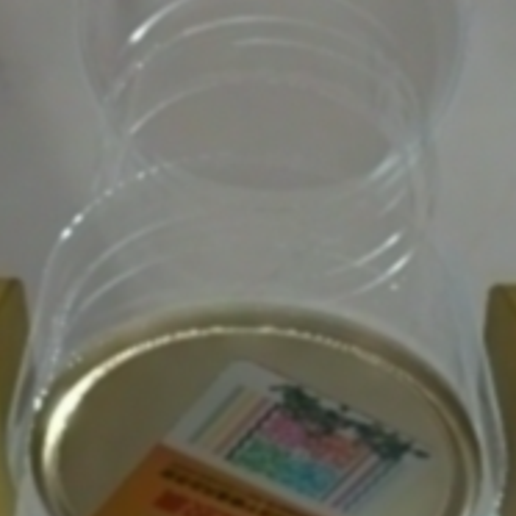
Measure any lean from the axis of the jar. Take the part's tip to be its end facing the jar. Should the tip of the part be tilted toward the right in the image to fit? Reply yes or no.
yes

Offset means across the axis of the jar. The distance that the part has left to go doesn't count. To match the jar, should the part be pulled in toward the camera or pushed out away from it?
Pulled in
